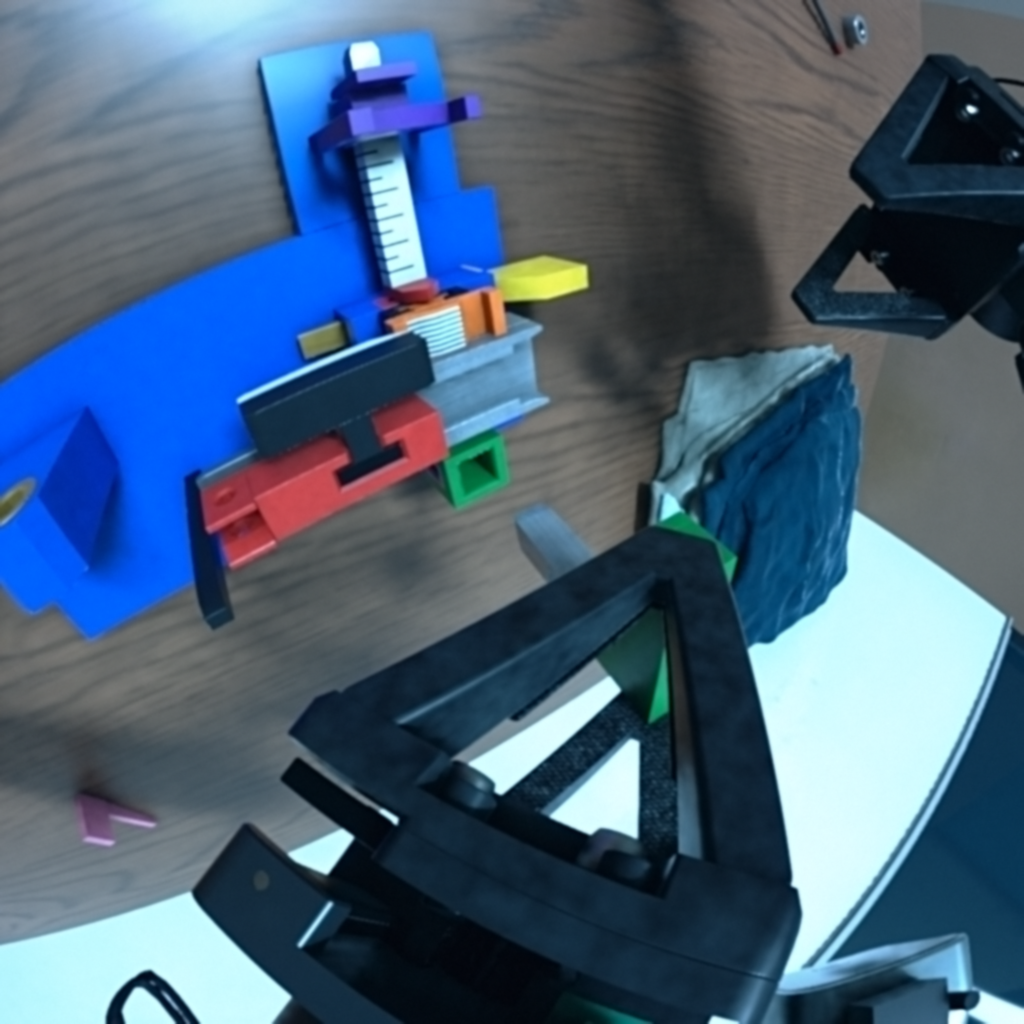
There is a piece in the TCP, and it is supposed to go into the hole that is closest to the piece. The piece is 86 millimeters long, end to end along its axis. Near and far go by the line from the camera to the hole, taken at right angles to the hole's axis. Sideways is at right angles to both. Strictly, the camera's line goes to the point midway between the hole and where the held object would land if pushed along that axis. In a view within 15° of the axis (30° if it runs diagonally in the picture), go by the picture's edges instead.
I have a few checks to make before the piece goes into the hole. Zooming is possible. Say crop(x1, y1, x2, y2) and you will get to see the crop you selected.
crop(410, 410, 600, 600)
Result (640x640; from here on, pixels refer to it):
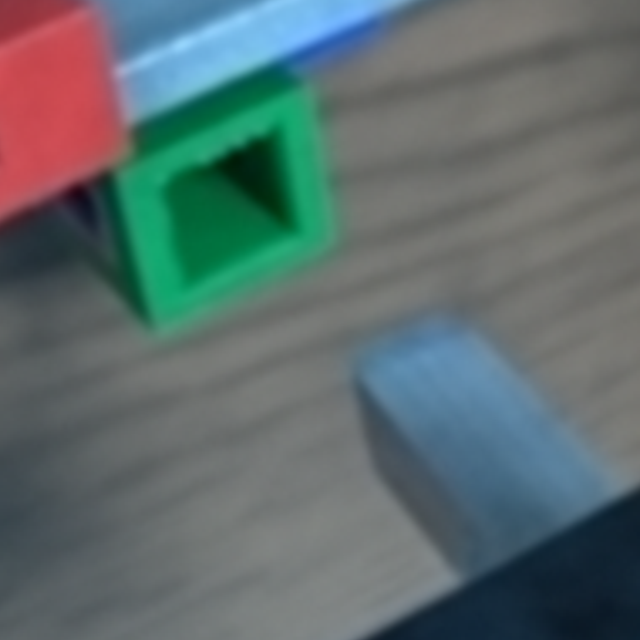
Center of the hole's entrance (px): (231, 212)
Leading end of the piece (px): (396, 371)
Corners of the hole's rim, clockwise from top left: (158, 185), (279, 127), (298, 237), (183, 295)
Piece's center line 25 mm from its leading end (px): (515, 509)
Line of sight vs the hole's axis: 43 deg
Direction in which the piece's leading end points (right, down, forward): [-0.46, -0.55, 0.70]
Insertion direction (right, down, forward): [-0.55, -0.50, 0.67]
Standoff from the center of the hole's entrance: 27.4 mm
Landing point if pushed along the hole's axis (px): (267, 255)
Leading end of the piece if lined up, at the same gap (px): (361, 328)
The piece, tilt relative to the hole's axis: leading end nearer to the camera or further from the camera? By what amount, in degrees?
Further, 3 deg
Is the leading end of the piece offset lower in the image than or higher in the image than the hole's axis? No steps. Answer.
Lower
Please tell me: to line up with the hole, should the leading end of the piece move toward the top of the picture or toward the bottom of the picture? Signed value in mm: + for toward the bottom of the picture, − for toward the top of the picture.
-1.0
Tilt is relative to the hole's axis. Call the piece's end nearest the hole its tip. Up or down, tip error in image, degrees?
Up 5°
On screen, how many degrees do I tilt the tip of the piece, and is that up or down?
5°, down
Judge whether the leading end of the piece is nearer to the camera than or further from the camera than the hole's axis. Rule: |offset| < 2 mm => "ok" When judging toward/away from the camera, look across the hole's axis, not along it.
Further
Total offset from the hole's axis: 9.2 mm
